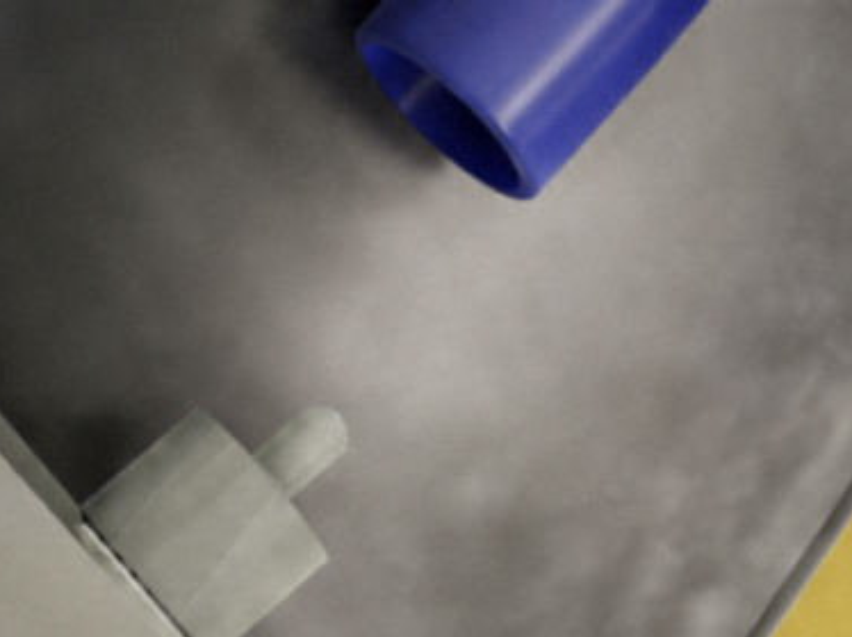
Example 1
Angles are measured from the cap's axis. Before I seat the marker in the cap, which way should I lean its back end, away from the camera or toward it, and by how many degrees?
Away from the camera, by 9 degrees.
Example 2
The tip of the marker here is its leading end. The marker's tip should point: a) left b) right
a
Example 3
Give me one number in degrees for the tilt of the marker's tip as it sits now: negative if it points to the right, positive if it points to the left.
-7°
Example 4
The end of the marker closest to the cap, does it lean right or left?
It leans right.
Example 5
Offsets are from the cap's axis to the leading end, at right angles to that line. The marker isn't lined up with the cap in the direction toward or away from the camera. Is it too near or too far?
Too near
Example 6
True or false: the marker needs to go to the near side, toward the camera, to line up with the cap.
False
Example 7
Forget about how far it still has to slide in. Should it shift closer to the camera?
No
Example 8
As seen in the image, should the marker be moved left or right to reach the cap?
Left
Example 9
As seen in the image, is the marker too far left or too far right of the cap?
Too far right
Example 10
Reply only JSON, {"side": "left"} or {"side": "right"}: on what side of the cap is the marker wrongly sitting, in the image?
{"side": "right"}
